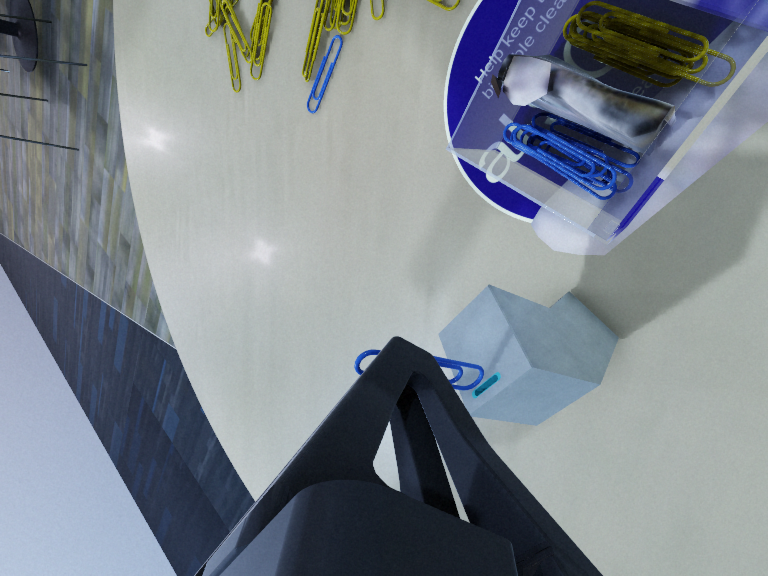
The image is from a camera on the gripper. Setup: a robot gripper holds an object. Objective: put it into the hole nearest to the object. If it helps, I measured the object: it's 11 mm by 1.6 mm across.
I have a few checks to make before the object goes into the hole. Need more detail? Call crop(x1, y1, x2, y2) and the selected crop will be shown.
crop(450, 340, 550, 440)
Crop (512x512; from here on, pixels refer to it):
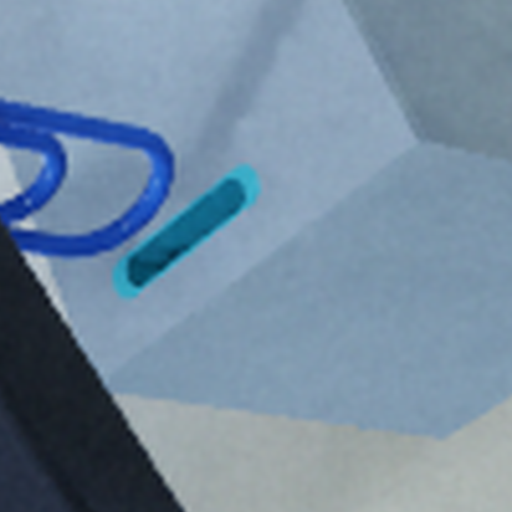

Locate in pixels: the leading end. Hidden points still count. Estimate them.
[158, 202]

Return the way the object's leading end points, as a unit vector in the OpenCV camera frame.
[0.82, 0.24, 0.52]

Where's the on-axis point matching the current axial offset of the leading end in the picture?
[163, 229]

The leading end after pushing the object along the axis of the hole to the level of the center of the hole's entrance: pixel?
[179, 206]

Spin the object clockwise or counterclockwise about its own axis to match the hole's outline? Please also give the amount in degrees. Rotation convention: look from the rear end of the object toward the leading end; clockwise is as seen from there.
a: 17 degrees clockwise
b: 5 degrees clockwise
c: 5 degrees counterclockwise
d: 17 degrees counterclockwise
a

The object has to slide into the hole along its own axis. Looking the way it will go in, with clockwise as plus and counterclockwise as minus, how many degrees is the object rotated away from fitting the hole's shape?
-17°

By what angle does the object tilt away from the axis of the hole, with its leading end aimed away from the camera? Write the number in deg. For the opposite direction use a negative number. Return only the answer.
1

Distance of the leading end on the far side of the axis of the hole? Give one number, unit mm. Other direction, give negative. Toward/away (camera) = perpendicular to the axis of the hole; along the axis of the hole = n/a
0.8

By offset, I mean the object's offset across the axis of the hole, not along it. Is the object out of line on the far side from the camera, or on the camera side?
On the far side from the camera, 0.8 mm.

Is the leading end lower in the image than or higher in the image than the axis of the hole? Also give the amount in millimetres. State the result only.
higher, 1.7 mm
